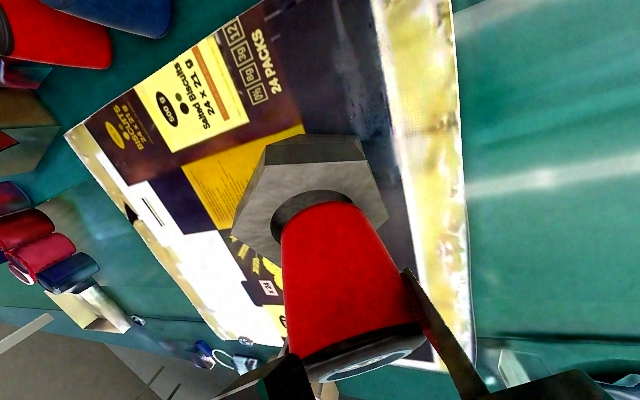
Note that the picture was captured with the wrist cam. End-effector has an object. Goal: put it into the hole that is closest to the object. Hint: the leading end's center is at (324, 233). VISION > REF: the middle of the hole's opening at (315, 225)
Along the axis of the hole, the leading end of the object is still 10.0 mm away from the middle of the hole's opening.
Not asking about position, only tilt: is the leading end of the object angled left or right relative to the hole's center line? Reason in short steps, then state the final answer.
Leading end at (324, 233)
50 mm back along its center line: (342, 291)
If it were straight, that would be at (340, 291)
The difference has a component of 2.6 px right
At about 1.51 px/mm, that's 2.6 / 1.51 = 1.7 mm
Its rear end leans asin(1.7 / 50) = 2° that way, so its leading end points left
Answer: left
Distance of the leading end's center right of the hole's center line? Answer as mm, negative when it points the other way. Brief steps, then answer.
Leading end at (324, 233), hole at (315, 225)
Gap along the axis ≈ 10.0 mm
Pushed straight in, it lands at (322, 224)
Its miss has a component of 6.9 px right
Scale that way ≈ 1.13 px/mm
Offset = 6.9 / 1.13 = 6.1 mm
Answer: 6.1
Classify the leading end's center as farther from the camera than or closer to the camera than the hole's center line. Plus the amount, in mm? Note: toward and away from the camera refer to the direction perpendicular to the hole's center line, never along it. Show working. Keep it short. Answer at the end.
Leading end at (324, 233), hole at (315, 225)
Gap along the axis ≈ 10.0 mm
Pushed straight in, it lands at (322, 224)
Its miss has a component of 0.8 px farther from the camera
Scale that way ≈ 0.76 px/mm
Offset = 0.8 / 0.76 = 1.1 mm
Answer: 1.1 mm farther
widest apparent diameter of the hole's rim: 89 px
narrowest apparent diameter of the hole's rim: 61 px
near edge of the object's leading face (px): (318, 202)
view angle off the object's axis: 53 degrees
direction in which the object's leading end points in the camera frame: [-0.22, -0.65, 0.73]
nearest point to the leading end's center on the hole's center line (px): (317, 234)
